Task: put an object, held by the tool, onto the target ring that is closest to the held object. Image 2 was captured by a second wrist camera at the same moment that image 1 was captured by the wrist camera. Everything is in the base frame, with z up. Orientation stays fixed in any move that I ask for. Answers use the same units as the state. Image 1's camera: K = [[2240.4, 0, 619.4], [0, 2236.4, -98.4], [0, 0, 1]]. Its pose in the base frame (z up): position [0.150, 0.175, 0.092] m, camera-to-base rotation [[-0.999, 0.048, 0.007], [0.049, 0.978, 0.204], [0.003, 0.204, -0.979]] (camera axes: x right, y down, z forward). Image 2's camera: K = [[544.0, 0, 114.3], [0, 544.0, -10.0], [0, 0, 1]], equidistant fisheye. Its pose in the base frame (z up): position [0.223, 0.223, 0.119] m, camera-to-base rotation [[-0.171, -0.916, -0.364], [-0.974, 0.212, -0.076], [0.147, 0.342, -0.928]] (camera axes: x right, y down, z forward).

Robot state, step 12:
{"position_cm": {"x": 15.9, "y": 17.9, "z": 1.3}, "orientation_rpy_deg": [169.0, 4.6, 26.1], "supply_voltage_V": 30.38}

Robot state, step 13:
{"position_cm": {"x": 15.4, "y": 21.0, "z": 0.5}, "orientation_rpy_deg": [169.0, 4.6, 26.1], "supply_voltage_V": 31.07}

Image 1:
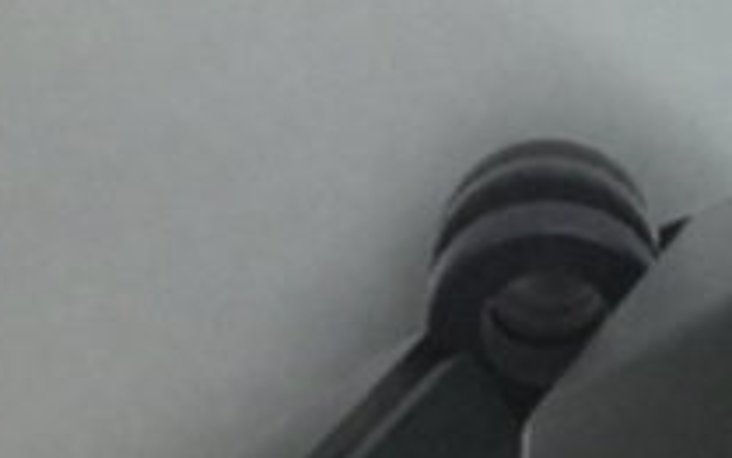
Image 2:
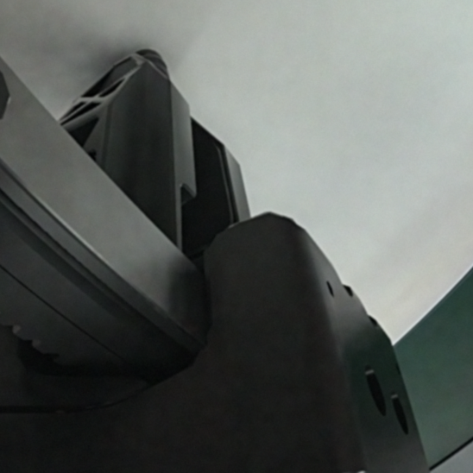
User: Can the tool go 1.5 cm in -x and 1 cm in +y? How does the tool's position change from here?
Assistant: {"x": -1.5, "y": 1.0, "z": 0.0}
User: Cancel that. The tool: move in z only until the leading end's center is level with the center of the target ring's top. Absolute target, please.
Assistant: {"x": 15.4, "y": 21.0, "z": 0.3}
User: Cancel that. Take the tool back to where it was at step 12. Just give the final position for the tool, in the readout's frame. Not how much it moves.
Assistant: {"x": 15.9, "y": 17.9, "z": 1.3}
